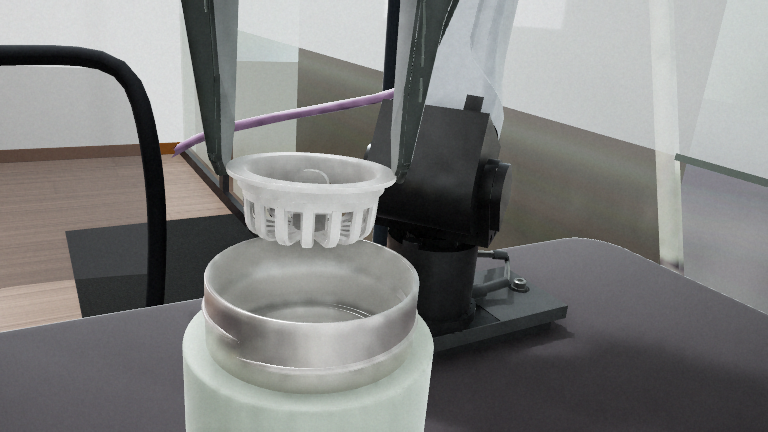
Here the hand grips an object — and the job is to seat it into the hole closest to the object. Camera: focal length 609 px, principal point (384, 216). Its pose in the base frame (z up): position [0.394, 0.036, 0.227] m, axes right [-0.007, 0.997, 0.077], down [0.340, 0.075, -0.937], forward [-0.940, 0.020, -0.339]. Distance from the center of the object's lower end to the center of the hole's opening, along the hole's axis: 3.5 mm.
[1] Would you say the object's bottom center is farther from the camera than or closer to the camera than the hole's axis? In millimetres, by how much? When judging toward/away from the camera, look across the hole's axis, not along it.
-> Farther, 16 mm

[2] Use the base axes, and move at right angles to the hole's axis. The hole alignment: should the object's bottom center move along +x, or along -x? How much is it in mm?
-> +x, 16 mm

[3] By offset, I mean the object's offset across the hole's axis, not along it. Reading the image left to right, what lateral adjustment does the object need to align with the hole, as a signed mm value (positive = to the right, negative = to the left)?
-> +2 mm

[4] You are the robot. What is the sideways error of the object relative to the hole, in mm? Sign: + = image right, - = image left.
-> -2 mm

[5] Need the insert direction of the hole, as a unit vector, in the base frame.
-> [0.00, 0.00, -1.00]

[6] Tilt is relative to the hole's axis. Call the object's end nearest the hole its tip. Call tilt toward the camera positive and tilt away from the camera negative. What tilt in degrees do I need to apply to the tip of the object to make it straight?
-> -4°

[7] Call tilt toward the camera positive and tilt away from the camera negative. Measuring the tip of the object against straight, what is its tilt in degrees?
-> +4°

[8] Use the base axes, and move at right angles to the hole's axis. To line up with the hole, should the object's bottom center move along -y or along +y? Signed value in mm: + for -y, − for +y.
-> -3

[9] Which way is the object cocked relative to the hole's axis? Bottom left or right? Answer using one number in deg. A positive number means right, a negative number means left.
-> -1

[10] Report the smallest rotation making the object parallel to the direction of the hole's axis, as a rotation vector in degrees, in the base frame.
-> [0, 4, 0]
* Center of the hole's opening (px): (314, 271)
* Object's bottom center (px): (309, 232)
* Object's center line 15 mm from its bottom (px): (312, 175)
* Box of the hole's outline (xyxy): [209, 233, 414, 321]
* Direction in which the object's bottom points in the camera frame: [-0.08, 0.96, 0.27]
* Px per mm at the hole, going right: 4.2
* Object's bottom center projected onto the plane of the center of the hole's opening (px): (309, 244)
